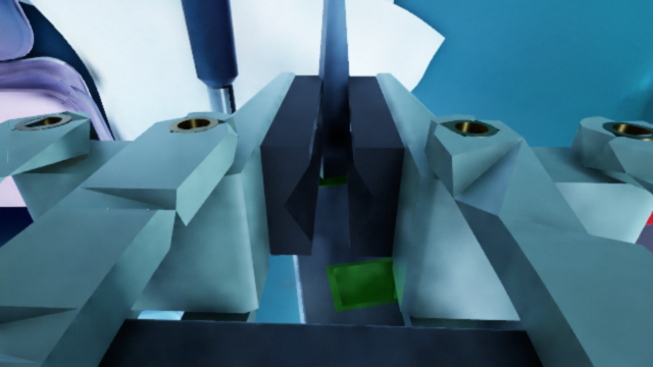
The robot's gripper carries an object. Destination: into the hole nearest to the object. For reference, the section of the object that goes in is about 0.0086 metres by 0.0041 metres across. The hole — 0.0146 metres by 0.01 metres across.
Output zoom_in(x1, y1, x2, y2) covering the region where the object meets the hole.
zoom_in(230, 50, 400, 220)
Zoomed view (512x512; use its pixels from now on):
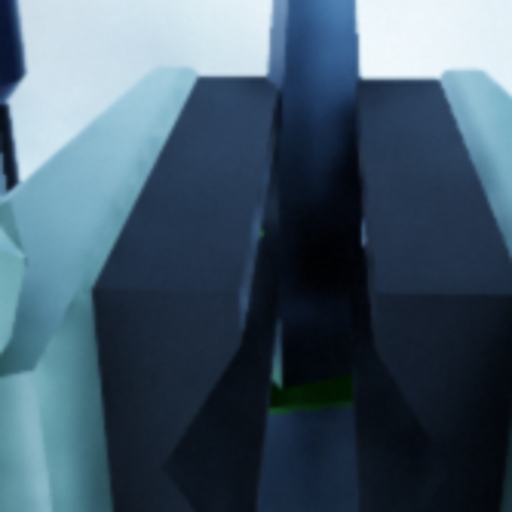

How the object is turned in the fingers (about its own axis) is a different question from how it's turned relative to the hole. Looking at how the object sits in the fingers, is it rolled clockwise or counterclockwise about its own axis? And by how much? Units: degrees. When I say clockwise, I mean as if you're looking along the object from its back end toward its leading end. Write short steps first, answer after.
Across its leading end, its midline runs from (273, 381) to (345, 366)
Square in the fingers, that would run from (270, 373) to (350, 374)
So it's rolled about 26° counterclockwise
Answer: counterclockwise, 26 degrees

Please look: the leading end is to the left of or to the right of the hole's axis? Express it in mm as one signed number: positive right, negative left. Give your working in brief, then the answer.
Leading end at (310, 373), hole at (315, 377)
Gap along the axis ≈ 0.7 mm
Pushed straight in, it lands at (310, 379)
Its miss has a component of 5.3 px left
Scale that way ≈ 9.7 px/mm
Offset = 5.3 / 9.7 = 0.5 mm
Answer: -0.5

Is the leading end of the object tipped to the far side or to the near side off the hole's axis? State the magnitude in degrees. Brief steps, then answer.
If it were straight, the object would be seen about 59° from end-on
It's seen about 64° from end-on
Its back end leans 64 - 59 = 5° to the far side, so its leading end points to the near side
Answer: near side, 5 degrees

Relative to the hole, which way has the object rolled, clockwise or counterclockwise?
counterclockwise

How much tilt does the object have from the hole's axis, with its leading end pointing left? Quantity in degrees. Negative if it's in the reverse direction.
0

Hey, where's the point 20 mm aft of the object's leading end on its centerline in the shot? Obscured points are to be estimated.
(311, 182)

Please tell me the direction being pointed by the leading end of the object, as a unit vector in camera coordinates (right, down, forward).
[0.00, 0.89, 0.46]

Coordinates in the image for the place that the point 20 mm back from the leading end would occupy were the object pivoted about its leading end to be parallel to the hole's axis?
(310, 187)

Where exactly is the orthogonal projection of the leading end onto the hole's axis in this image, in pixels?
(315, 371)

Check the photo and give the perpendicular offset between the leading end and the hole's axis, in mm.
0.7 mm
